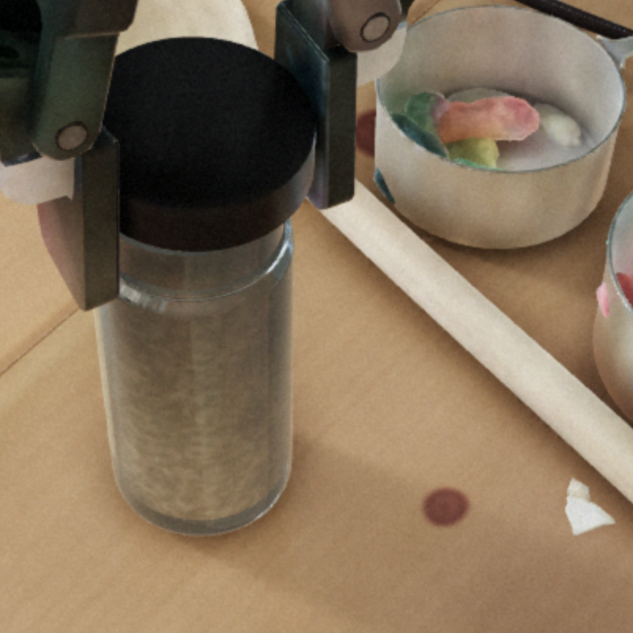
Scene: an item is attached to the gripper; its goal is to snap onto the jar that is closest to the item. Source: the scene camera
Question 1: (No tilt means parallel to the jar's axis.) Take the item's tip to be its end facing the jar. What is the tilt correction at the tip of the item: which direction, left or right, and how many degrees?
Right, 2°
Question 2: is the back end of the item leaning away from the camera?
no
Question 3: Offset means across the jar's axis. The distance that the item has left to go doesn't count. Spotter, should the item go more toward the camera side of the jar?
No
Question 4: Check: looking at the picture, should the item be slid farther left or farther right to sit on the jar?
Farther left
